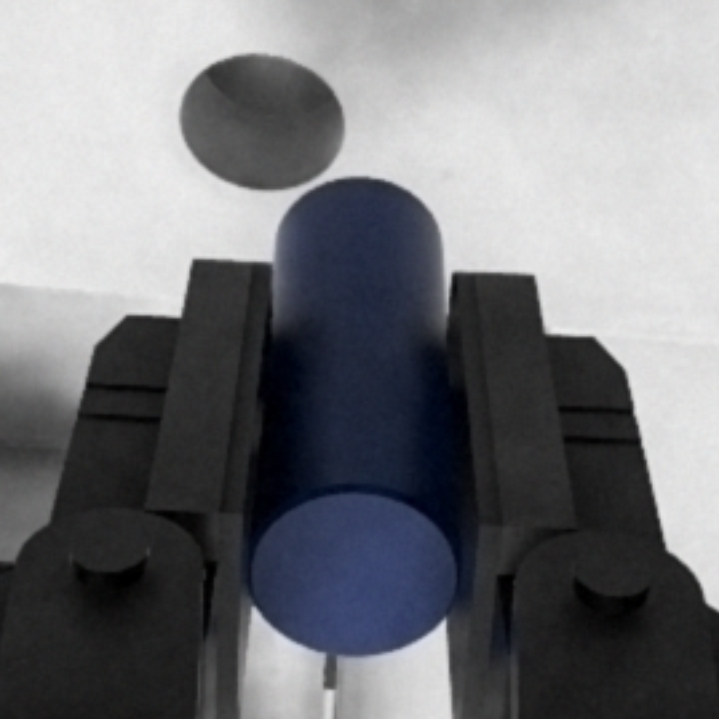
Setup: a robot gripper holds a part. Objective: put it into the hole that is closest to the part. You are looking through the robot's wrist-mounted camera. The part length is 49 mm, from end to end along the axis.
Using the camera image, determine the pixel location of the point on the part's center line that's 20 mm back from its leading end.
(357, 362)
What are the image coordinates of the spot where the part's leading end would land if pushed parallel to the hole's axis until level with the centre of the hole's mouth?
(370, 149)
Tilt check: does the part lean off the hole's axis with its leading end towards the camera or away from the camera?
Away
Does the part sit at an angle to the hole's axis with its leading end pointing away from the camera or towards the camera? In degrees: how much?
9.5° away
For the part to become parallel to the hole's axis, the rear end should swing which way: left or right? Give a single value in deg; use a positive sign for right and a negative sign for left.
-2.4
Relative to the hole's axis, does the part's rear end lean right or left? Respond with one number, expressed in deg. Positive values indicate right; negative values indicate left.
+2.4
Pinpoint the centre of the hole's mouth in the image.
(262, 124)
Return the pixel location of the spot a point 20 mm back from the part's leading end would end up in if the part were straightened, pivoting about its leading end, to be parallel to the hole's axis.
(342, 391)
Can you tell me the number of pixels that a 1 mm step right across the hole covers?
9.8
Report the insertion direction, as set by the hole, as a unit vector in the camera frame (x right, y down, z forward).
[0.08, -0.59, 0.80]
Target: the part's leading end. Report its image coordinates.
(358, 249)
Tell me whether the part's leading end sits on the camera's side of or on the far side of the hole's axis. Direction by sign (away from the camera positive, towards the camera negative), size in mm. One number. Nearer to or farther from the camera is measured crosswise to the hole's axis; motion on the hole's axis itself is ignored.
+1.1
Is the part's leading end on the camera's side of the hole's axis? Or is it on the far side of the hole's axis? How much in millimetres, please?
1.1 mm to the far side
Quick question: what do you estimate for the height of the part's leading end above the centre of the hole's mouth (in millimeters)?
16.4
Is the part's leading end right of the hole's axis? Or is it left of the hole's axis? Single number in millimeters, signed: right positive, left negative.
+11.3
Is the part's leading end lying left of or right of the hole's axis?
Right
